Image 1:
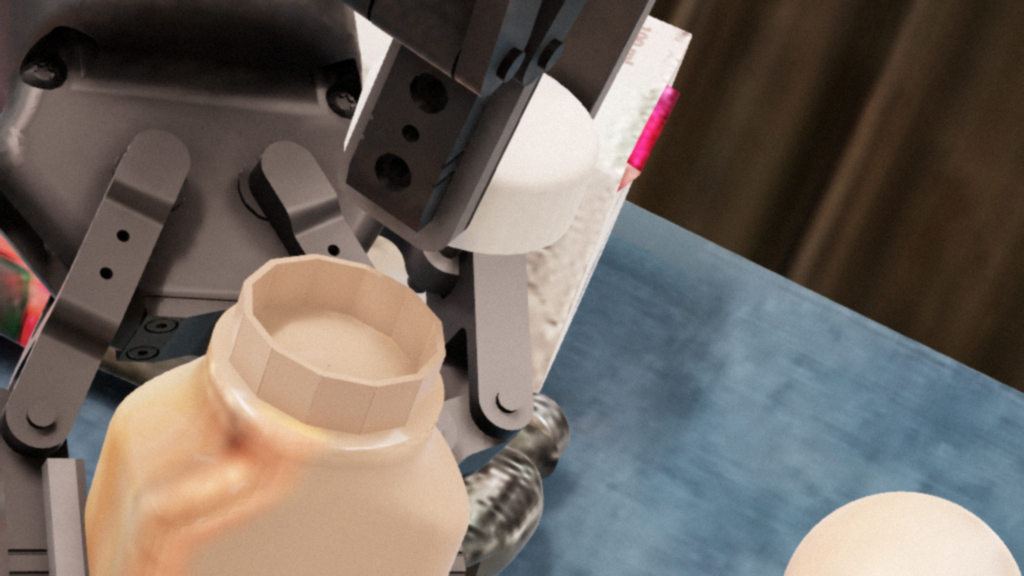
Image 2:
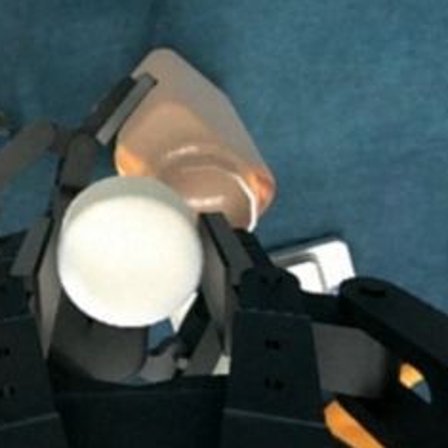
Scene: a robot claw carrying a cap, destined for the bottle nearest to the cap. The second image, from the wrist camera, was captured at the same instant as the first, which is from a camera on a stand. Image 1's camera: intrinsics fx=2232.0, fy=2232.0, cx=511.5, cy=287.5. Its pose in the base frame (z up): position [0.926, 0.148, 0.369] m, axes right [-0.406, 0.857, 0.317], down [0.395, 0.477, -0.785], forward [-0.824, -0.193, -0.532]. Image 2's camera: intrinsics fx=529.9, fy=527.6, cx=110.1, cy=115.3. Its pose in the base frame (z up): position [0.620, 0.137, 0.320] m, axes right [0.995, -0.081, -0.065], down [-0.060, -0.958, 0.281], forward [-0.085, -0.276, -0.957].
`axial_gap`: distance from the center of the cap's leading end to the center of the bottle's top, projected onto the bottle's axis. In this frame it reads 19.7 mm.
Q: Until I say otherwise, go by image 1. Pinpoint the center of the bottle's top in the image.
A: (345, 317)
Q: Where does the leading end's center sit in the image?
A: (459, 179)
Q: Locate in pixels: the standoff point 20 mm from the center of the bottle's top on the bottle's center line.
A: (379, 221)
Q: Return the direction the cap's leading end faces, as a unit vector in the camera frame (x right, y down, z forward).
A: [-0.30, 0.76, 0.58]
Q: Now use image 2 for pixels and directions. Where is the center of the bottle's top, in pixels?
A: (203, 213)
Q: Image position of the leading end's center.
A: (129, 237)
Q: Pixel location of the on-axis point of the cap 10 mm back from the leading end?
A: (129, 254)
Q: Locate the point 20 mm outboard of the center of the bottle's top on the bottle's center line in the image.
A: (210, 244)
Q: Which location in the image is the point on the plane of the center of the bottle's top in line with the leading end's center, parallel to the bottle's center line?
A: (130, 208)
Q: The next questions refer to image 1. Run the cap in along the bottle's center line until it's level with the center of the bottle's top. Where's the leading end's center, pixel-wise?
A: (425, 271)
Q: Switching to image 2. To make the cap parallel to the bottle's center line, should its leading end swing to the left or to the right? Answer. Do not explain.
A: right
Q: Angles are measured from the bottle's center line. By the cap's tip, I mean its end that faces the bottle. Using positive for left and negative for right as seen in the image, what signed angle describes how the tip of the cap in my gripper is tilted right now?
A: 3°
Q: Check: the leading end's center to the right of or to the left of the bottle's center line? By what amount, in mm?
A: left, 23.8 mm
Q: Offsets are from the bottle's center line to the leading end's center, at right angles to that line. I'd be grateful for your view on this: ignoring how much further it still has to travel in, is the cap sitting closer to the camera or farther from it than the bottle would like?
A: closer
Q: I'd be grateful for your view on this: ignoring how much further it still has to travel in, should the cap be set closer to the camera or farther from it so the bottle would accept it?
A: farther
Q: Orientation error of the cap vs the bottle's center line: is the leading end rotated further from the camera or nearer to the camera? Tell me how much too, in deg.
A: further, 1 deg
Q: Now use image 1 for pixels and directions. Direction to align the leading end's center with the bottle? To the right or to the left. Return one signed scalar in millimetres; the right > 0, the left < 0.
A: -10.0
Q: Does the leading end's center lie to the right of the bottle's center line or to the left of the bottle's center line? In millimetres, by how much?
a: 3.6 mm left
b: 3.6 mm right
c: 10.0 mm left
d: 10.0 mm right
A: d
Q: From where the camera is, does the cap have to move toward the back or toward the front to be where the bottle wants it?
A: front
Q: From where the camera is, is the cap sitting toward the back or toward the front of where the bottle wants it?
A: back
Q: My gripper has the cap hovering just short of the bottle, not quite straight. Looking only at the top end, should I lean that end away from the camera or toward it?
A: Away from the camera.
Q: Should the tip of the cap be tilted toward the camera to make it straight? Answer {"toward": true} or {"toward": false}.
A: {"toward": true}
